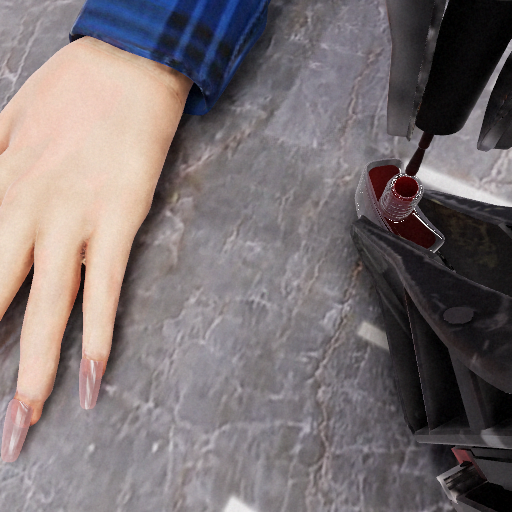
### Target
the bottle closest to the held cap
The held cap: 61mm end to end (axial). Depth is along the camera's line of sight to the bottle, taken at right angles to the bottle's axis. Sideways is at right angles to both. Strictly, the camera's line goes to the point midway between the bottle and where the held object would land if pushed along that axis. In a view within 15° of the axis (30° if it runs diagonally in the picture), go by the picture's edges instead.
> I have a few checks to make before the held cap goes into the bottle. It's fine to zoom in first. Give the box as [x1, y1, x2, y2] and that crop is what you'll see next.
[360, 110, 490, 240]
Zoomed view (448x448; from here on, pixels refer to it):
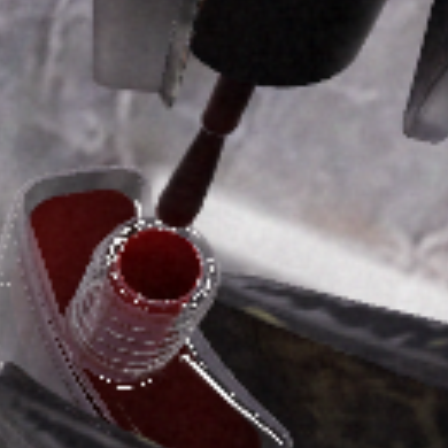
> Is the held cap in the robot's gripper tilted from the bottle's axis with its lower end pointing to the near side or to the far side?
near side
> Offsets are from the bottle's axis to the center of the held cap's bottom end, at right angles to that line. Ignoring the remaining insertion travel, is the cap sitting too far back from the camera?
Yes.
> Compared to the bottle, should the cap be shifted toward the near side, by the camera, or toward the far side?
Toward the near side, 5 mm.
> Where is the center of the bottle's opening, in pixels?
[159, 264]
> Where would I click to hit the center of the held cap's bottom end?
[173, 217]
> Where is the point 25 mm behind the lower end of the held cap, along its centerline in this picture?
[264, 15]
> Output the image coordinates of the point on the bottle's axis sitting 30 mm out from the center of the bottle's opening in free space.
[250, 80]
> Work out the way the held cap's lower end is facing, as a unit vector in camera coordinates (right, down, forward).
[0.04, 0.46, 0.89]
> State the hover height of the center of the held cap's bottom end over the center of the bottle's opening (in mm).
1 mm
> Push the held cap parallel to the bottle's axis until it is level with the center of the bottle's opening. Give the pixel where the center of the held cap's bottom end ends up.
[170, 222]
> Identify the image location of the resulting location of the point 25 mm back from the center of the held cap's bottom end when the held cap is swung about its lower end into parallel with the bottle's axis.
[249, 60]
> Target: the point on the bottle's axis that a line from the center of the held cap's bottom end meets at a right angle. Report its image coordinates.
[161, 259]
